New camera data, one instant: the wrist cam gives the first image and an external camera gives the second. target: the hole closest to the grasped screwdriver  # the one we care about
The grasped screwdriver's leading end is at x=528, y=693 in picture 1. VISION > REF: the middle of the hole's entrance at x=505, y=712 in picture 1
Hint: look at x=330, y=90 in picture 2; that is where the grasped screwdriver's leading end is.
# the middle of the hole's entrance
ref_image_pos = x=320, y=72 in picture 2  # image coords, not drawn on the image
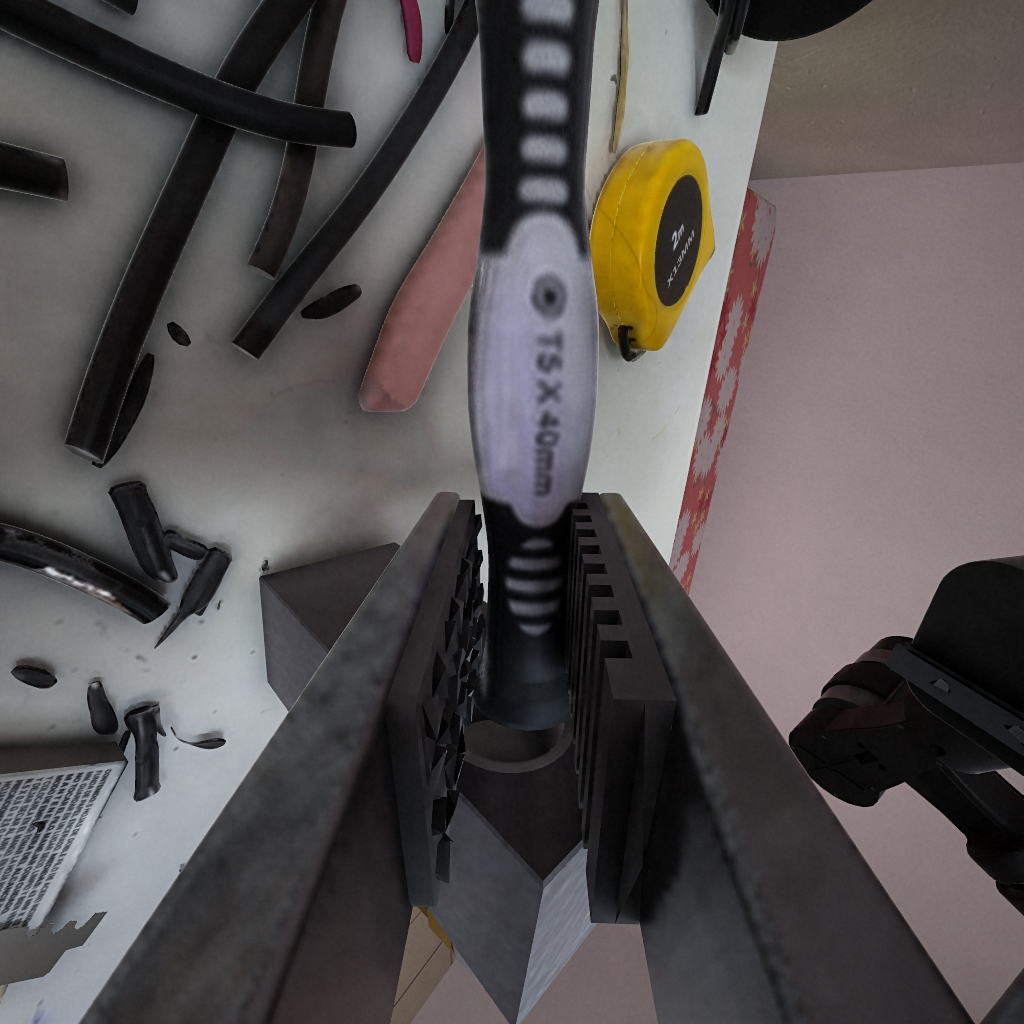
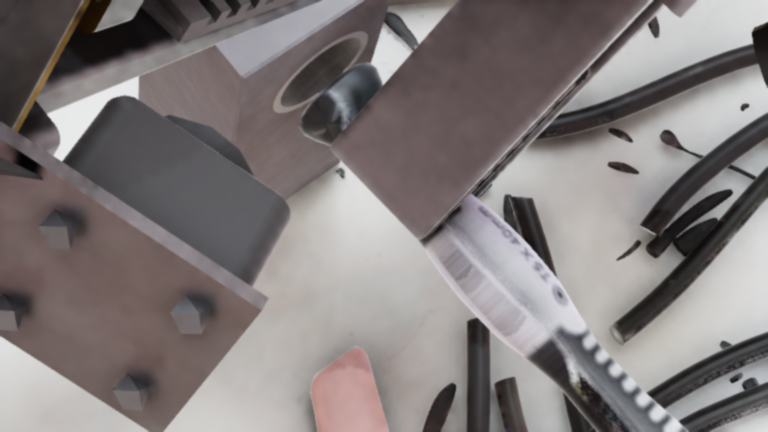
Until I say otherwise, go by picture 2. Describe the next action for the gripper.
Tilt the grasped screwdriver's tail end 3° to the left and 6° nearer to the camera, pivoting on its leading end. Shift the grasped screwdriver 0.8 mm to the right and 3.1 mm further from the camera. Then push it straight in.
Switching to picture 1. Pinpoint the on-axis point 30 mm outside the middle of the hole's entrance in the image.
x=527, y=544
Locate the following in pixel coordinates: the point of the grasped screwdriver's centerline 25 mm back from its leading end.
x=530, y=549
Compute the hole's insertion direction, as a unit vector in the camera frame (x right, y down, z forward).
[-0.11, 0.93, 0.35]
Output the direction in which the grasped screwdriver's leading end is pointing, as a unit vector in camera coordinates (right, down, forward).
[0.00, 0.93, 0.36]
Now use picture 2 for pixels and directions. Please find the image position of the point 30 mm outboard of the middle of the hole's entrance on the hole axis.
x=420, y=192
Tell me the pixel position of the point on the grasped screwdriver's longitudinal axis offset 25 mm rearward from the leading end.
x=420, y=188
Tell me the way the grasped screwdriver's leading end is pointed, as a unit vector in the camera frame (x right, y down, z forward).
[-0.67, -0.73, 0.10]
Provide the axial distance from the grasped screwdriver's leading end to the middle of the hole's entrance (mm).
4.7
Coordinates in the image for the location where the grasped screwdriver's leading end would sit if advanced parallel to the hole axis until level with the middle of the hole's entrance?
x=314, y=71
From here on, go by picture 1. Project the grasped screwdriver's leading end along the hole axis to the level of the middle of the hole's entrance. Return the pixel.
x=524, y=716
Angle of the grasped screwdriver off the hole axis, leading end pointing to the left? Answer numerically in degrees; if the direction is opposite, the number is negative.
-6
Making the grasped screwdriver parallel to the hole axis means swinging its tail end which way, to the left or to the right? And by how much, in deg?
6° right
